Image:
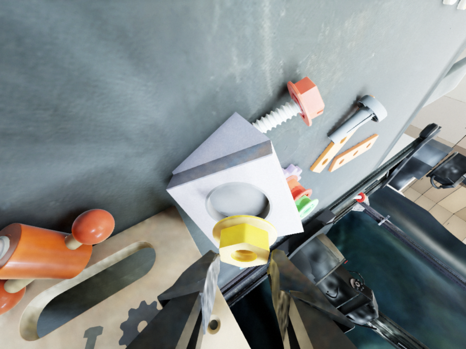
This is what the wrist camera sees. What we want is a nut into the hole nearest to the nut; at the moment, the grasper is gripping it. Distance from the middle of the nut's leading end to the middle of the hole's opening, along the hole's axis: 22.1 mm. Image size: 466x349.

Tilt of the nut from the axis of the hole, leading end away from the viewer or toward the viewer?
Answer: Toward
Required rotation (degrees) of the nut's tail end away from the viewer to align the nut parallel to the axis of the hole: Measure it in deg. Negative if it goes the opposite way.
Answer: -4.1
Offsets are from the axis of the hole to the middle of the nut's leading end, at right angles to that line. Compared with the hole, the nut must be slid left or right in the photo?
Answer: Left
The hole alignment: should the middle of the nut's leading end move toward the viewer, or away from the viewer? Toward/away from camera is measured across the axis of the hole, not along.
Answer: Away
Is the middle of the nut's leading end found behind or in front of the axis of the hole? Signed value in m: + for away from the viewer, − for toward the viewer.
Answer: -0.0044
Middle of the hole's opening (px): (238, 207)
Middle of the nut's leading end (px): (244, 233)
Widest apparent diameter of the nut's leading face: 65 px
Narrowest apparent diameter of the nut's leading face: 35 px
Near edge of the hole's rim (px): (239, 184)
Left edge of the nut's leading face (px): (212, 231)
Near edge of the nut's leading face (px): (246, 214)
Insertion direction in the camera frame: [0.08, -0.61, 0.79]
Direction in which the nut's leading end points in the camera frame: [0.07, -0.67, 0.74]
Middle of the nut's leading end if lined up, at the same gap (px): (236, 237)
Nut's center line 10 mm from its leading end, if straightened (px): (243, 250)
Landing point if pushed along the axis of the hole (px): (245, 203)
